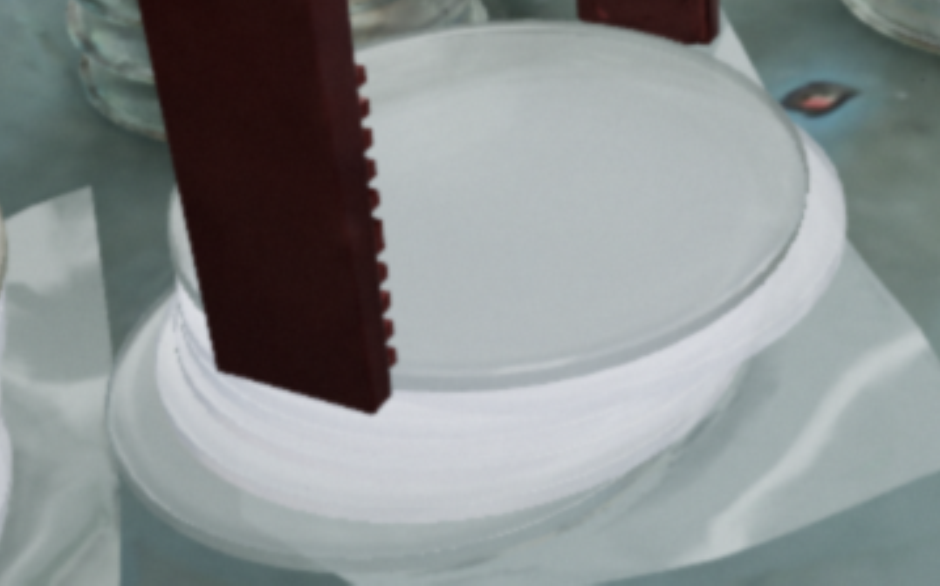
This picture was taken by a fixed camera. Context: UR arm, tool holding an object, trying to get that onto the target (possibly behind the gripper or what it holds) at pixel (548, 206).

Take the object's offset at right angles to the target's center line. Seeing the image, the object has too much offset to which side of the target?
The left

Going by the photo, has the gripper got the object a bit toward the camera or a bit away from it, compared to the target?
A bit toward the camera, 9.6 mm.

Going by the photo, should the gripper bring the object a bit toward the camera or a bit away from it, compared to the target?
A bit away from the camera, 9.6 mm.
